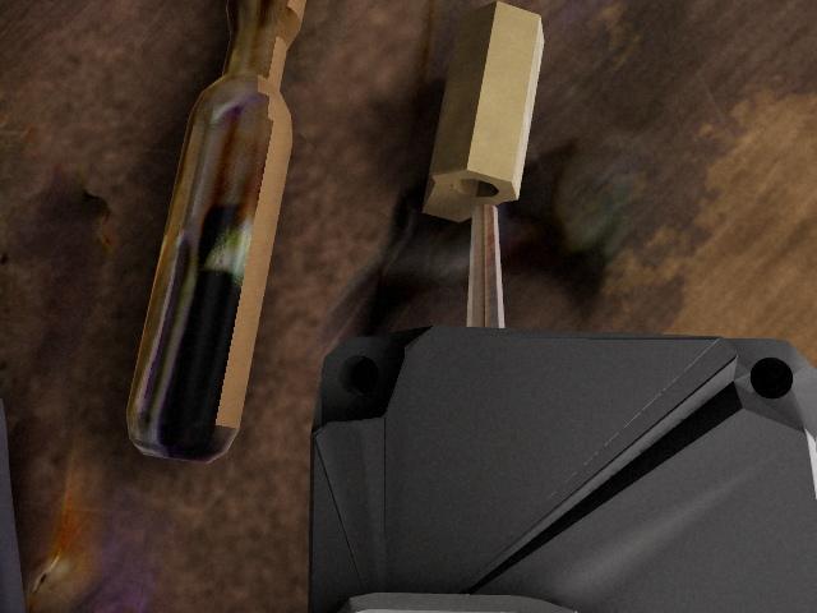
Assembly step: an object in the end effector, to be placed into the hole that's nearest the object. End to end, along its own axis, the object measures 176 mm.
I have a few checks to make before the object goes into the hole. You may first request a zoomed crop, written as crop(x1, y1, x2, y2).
crop(400, 140, 610, 350)
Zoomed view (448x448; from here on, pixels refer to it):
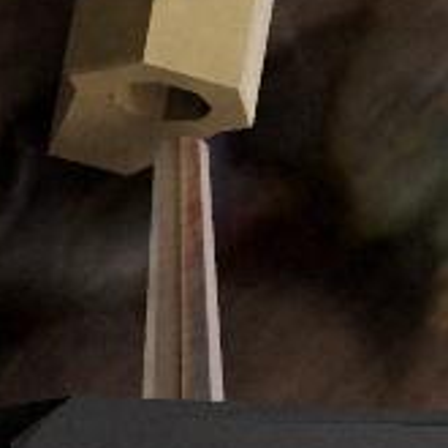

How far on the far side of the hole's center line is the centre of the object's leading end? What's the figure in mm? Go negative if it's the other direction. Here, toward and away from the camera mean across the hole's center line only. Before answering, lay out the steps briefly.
Leading end at (181, 145), hole at (160, 102)
Gap along the axis ≈ 3.4 mm
Pushed straight in, it lands at (185, 117)
Its miss has a component of 10.6 px away from the camera
Scale that way ≈ 3.14 px/mm
Offset = 10.6 / 3.14 = 3.4 mm
Answer: 3.4

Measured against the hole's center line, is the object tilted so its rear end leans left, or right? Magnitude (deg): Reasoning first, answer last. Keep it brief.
Leading end at (181, 145)
20 mm back along its center line: (182, 314)
If it were straight, that would be at (152, 312)
The difference has a component of 29.8 px right
At about 8.91 px/mm, that's 29.8 / 8.91 = 3.3 mm
Its rear end leans asin(3.3 / 20) = 9° that way, so its leading end points left
Answer: Right, 9 degrees

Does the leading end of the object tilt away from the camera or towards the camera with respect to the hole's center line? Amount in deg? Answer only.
0 degrees

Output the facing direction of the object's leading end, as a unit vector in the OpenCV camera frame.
[0.02, -0.98, 0.21]

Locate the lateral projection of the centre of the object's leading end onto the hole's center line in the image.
(155, 130)

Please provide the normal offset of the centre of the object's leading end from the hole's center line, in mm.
4.6 mm
